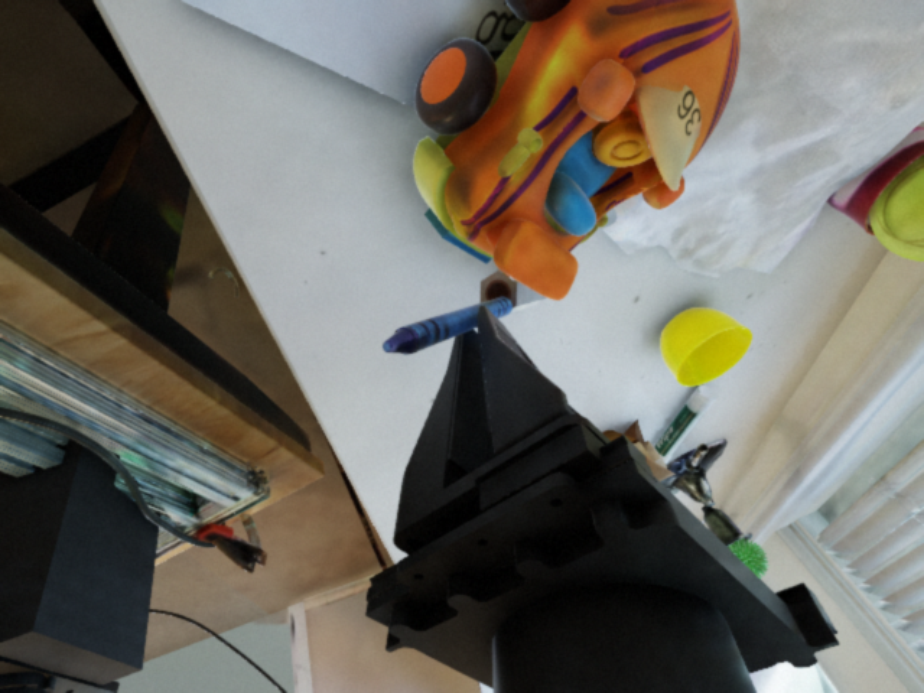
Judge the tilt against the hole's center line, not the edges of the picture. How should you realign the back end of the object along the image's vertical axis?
Tilt it up
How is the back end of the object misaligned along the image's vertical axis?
Tilted down
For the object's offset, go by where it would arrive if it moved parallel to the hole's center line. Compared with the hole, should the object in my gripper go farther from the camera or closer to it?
It should go farther from the camera.
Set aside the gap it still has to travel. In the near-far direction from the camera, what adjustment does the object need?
Move it farther from the camera.
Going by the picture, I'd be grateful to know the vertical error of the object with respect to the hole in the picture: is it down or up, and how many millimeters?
Down, 6 mm
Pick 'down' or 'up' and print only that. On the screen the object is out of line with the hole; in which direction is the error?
down
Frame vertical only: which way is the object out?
Toward the bottom
